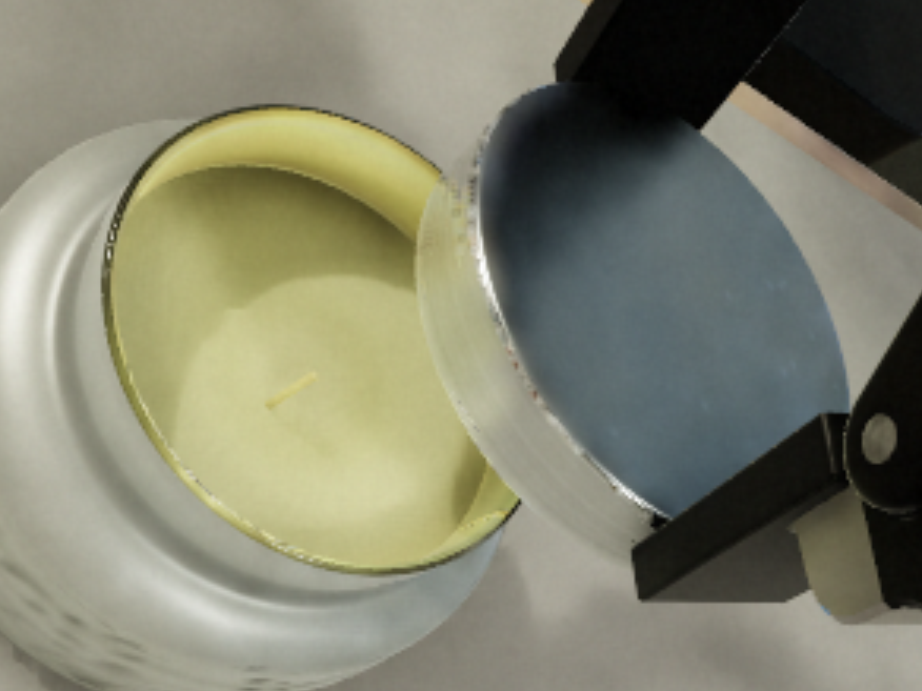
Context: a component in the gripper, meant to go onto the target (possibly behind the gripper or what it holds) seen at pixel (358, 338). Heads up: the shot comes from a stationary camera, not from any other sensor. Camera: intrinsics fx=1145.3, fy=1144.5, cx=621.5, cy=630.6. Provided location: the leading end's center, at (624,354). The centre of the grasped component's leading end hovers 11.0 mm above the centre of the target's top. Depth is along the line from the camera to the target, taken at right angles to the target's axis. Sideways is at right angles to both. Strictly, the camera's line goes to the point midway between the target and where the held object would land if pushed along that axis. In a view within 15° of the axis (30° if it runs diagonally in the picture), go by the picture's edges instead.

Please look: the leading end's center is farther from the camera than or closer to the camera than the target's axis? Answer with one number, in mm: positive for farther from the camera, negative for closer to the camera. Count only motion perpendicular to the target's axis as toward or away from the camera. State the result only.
27.3
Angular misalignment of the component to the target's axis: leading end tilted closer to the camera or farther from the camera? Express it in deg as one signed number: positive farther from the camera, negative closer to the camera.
-6.7
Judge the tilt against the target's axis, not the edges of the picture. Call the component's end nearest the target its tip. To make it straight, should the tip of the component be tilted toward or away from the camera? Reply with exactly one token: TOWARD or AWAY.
AWAY
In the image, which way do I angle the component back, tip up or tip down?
Tip up
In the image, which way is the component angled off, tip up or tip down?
Tip down
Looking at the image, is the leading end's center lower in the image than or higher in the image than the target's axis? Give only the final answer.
Lower
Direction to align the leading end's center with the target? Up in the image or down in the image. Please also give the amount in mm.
18.8 mm up
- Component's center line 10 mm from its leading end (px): (674,317)
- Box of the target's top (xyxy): [103, 103, 555, 574]
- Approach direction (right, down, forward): [-0.63, 0.14, 0.76]
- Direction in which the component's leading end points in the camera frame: [-0.64, 0.29, 0.71]
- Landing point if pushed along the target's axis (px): (574,379)
